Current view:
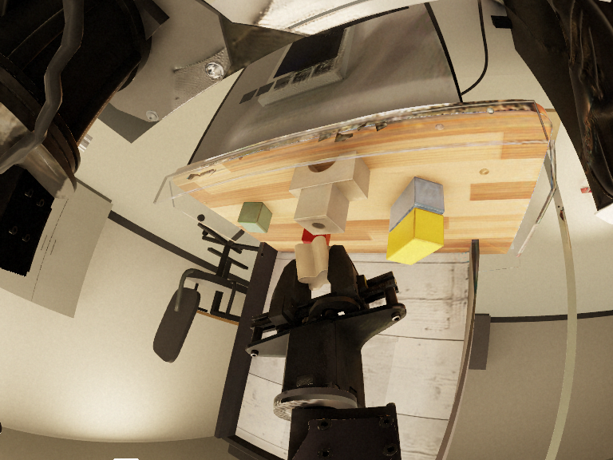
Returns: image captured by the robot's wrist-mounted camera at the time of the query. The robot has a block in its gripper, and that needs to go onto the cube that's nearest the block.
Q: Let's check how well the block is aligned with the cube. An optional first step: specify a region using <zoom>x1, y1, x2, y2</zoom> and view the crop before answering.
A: <zoom>260, 190, 380, 310</zoom>
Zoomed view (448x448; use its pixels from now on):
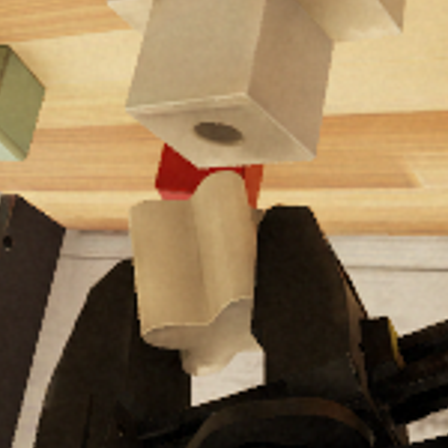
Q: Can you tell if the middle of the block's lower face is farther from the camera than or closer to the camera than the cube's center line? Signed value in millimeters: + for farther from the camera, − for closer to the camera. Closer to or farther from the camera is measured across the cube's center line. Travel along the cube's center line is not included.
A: 0
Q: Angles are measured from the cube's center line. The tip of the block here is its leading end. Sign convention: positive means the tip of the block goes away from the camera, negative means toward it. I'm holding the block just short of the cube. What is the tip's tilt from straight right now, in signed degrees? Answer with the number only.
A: 17.2
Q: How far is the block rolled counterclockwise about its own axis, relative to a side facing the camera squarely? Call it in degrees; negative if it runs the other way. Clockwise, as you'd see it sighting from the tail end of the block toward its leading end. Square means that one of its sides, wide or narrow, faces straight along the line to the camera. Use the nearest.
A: 20.6
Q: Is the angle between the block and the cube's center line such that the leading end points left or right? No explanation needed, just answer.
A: Left
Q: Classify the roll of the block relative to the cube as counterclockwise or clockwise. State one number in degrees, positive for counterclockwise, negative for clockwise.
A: -6.7
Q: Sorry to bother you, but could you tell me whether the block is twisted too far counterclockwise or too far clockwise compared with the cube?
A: Clockwise
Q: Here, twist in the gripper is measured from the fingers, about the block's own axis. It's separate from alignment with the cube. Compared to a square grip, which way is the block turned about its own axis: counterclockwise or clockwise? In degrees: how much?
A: Clockwise, 0.3°
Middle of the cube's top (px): (220, 136)
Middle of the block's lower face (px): (203, 216)
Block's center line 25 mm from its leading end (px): (221, 325)
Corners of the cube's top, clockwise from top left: (120, 110), (246, 95), (317, 161), (198, 170)
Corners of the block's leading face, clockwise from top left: (121, 208), (232, 163), (281, 223), (178, 262)
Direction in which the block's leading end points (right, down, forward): [-0.12, -0.78, 0.62]
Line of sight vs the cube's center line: 66.4°
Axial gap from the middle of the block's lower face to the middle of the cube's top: 18 mm
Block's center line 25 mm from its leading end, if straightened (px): (178, 336)
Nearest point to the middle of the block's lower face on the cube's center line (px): (203, 216)
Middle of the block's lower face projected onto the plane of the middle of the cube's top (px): (220, 136)
